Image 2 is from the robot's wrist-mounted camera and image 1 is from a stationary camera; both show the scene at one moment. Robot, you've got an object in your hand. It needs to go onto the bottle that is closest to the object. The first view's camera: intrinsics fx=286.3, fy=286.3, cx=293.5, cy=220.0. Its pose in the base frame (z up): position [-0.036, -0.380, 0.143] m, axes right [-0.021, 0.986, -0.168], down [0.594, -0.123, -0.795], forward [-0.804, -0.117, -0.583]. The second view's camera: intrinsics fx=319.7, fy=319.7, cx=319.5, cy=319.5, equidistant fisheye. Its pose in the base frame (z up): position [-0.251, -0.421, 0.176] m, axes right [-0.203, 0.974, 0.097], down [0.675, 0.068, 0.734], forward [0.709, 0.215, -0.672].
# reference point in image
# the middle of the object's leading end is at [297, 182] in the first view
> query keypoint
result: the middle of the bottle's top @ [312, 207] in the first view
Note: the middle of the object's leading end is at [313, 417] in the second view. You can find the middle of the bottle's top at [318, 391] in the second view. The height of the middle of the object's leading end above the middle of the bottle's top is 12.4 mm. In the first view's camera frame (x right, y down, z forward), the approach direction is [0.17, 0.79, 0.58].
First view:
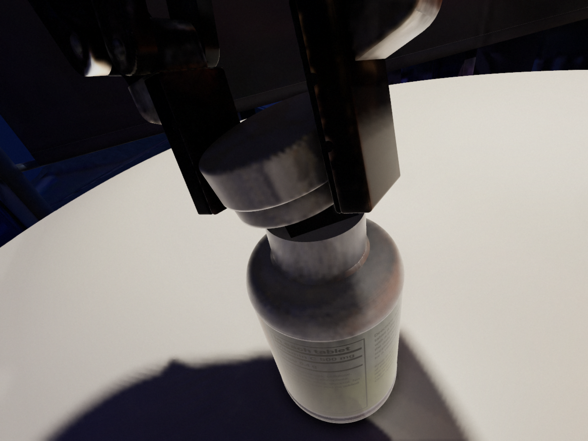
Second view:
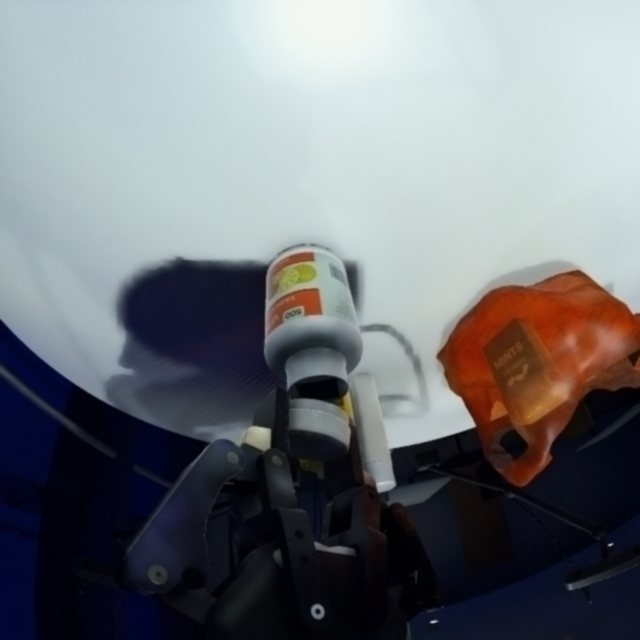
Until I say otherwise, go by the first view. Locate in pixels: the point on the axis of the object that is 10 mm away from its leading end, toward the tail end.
[281, 150]
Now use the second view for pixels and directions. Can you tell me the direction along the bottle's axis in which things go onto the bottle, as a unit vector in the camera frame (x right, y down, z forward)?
[-0.10, -0.73, 0.67]
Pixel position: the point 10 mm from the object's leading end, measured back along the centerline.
[310, 434]
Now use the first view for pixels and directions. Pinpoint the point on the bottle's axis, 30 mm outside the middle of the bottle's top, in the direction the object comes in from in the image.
[296, 109]
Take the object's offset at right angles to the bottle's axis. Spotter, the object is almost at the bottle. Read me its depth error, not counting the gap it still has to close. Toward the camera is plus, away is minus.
+5 mm
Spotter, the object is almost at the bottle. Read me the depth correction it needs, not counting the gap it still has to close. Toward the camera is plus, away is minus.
-5 mm
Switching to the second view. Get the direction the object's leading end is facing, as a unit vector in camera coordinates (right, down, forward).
[0.14, -0.70, 0.70]
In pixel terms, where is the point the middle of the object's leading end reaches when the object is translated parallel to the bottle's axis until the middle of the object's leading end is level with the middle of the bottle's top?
[311, 396]
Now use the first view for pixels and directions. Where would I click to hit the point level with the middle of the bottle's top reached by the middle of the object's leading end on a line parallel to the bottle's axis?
[303, 219]
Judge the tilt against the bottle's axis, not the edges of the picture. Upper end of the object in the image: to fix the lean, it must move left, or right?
right
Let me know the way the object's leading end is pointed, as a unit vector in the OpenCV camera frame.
[0.40, 0.74, 0.54]
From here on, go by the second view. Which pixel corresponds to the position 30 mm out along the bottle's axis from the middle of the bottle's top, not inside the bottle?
[324, 445]
